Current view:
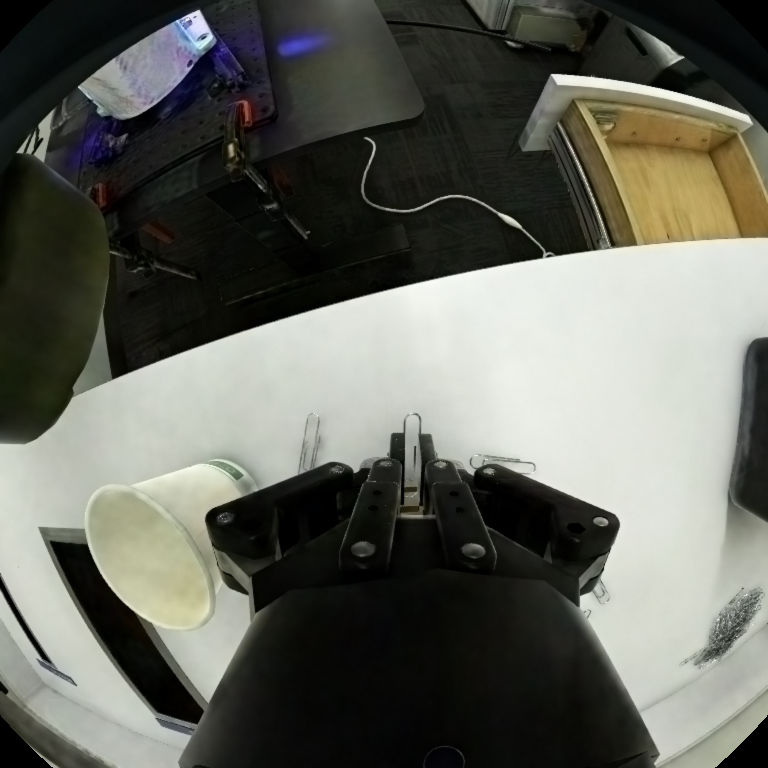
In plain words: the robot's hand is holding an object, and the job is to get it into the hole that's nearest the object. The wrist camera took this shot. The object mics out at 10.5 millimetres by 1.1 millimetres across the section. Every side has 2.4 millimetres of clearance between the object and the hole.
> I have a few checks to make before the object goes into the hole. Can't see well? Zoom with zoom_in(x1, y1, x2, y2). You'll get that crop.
zoom_in(340, 440, 440, 540)
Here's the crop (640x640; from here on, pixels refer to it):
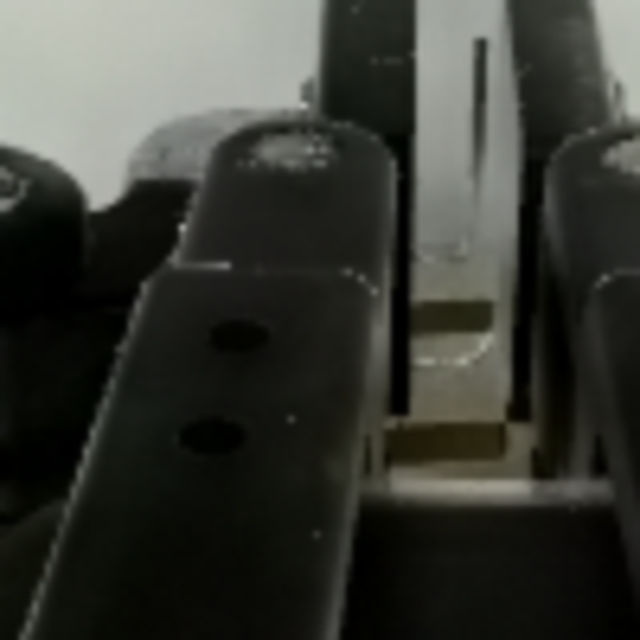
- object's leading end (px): (444, 374)
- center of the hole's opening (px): (421, 444)
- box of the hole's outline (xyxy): [333, 419, 511, 468]
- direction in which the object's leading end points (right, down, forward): [0.00, 0.98, 0.21]
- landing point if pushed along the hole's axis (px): (448, 439)
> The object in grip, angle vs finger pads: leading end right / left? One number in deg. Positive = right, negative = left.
0
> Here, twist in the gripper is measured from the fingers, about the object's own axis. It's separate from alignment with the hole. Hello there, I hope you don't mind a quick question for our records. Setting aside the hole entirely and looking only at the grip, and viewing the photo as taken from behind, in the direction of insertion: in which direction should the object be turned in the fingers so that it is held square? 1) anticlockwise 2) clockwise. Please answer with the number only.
2
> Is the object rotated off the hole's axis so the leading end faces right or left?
left
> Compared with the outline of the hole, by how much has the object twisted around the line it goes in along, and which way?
Anticlockwise, 10°.
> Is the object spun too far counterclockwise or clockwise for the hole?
Counterclockwise
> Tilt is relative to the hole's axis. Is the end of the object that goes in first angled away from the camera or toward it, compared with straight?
toward
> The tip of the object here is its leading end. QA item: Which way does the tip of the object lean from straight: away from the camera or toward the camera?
The tip leans 6° toward the camera.
